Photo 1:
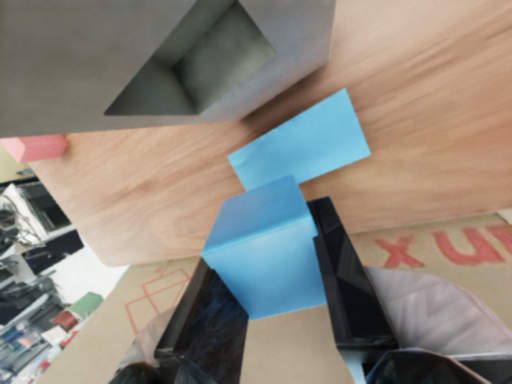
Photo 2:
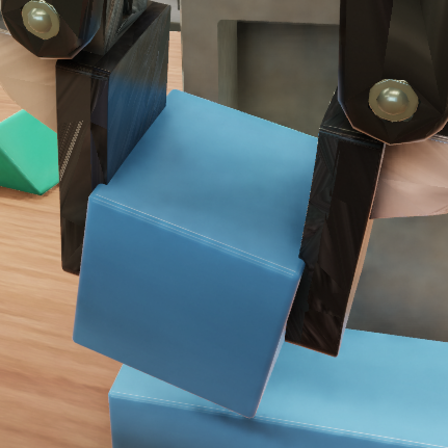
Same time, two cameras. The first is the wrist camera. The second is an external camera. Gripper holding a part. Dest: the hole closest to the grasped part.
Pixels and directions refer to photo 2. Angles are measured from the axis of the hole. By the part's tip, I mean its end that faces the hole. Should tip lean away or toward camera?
away

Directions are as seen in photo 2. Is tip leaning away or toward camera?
toward

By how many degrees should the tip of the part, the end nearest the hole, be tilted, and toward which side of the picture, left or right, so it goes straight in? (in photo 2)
3° to the left

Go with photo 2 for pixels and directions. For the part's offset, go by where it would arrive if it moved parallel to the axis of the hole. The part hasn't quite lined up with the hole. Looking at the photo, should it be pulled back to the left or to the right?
It should be pulled back to the right.

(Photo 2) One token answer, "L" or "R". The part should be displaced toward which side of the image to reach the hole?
R

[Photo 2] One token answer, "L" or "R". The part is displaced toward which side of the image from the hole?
L

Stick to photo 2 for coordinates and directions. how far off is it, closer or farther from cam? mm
farther, 1.7 mm

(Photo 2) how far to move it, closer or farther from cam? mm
closer, 1.7 mm

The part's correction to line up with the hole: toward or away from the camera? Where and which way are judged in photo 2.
Toward

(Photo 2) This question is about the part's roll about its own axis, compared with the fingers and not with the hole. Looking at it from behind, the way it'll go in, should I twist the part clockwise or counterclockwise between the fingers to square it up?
counterclockwise

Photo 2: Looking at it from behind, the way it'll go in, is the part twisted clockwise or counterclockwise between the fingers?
clockwise

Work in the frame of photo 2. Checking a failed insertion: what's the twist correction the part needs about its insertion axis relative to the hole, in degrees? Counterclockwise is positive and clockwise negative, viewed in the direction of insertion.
14°

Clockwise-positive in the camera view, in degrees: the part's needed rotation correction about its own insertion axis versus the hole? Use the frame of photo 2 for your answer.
-14°

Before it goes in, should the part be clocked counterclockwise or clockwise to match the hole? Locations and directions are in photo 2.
counterclockwise
